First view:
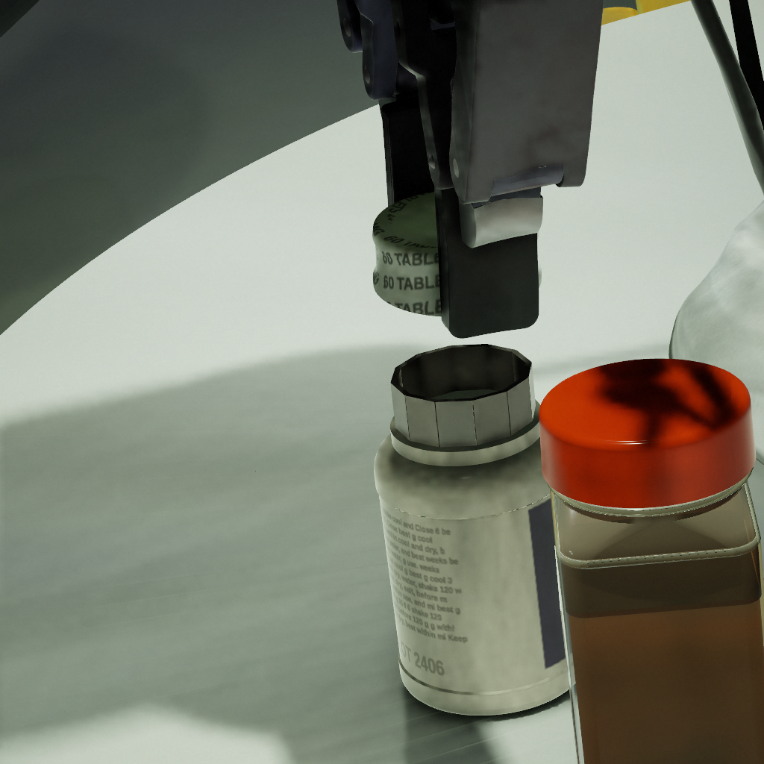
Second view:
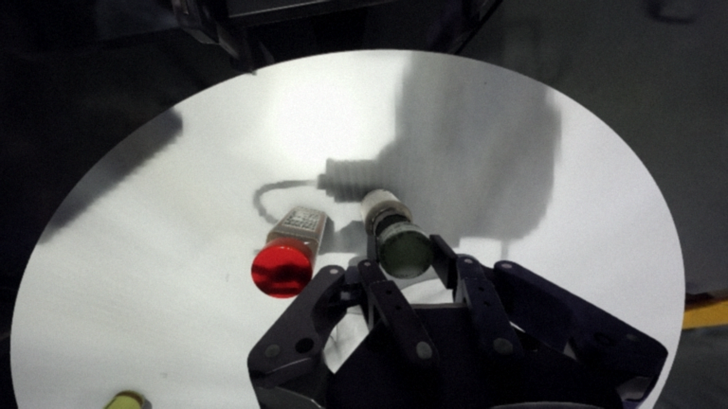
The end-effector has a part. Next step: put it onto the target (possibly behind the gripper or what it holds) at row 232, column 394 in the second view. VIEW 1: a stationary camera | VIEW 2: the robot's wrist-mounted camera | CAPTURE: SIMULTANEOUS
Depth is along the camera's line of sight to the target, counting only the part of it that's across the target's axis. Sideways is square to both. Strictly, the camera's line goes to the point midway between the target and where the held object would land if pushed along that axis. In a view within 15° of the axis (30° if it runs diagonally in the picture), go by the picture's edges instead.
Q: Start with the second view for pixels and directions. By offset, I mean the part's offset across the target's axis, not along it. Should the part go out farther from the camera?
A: No
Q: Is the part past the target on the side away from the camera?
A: Yes
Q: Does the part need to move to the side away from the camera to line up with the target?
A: No
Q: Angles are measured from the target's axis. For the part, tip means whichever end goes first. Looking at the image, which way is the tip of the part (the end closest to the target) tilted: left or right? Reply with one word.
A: right
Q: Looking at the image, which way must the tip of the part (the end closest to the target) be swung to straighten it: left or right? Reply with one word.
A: left
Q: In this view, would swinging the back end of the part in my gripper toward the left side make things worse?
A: Yes
